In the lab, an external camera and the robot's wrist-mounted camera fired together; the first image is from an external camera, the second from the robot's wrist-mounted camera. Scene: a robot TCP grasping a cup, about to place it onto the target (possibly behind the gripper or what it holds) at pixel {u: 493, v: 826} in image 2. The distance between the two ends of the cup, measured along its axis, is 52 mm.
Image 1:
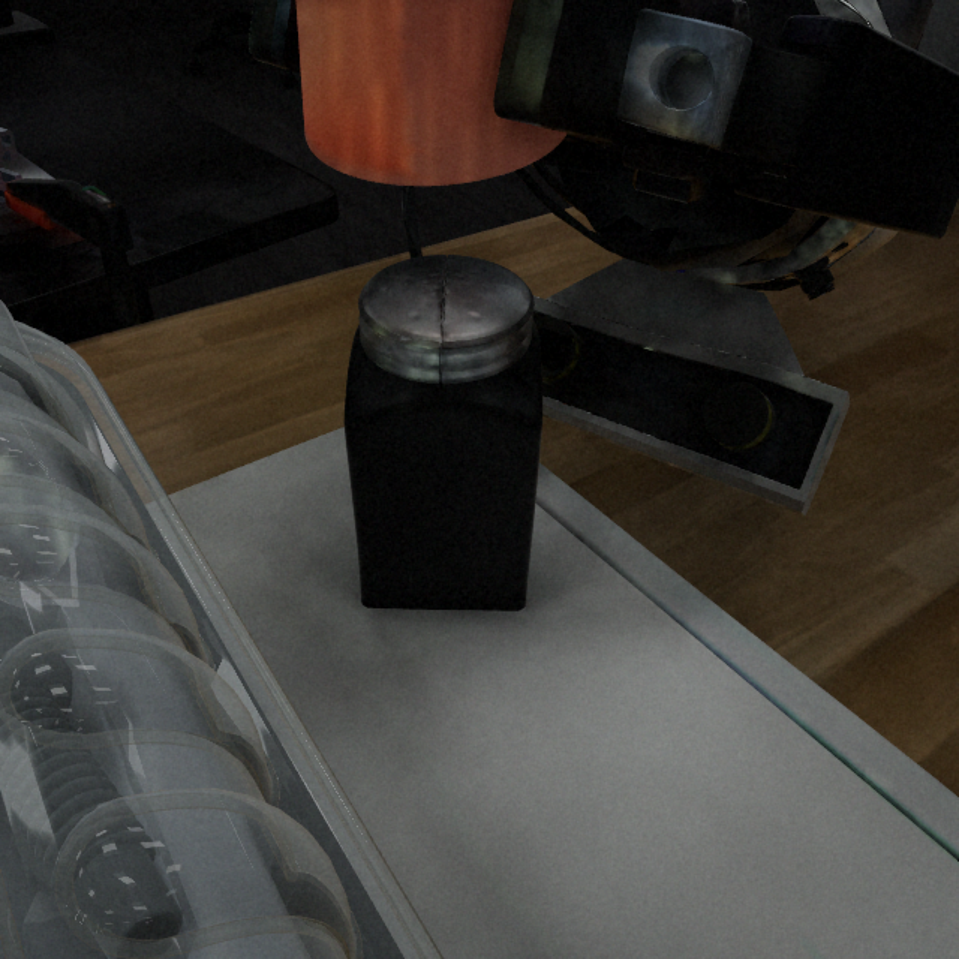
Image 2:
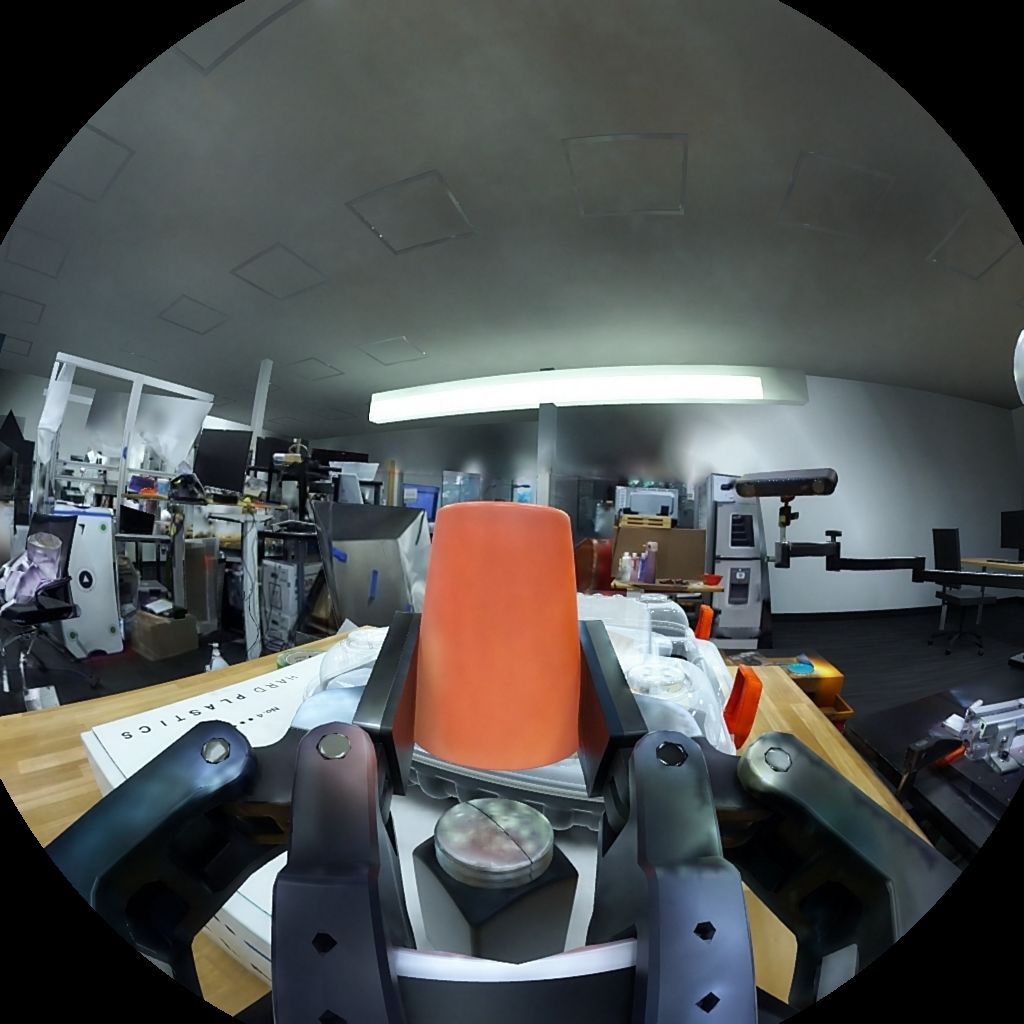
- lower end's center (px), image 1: [438, 124]
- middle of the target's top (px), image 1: [450, 279]
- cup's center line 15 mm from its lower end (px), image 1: [432, 18]
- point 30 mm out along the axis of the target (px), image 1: [454, 101]
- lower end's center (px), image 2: [496, 733]
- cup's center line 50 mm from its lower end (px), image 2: [502, 521]
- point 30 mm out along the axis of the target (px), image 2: [496, 732]
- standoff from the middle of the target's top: 27.6 mm
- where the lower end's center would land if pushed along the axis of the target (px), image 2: [494, 816]
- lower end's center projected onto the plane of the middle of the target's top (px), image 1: [437, 287]
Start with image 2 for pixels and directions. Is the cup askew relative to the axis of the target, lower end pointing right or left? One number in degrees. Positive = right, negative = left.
0.0
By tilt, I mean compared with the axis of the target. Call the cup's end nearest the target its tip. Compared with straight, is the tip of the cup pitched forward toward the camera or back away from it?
The tip is pitched forward toward the camera.
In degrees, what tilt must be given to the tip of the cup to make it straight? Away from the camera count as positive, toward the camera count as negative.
+6.3°
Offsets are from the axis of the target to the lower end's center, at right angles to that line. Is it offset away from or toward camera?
Away
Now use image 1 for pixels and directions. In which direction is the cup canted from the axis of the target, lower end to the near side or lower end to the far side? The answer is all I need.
far side
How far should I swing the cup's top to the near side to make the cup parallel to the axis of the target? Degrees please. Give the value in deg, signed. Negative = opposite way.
-5.1
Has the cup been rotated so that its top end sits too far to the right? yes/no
no
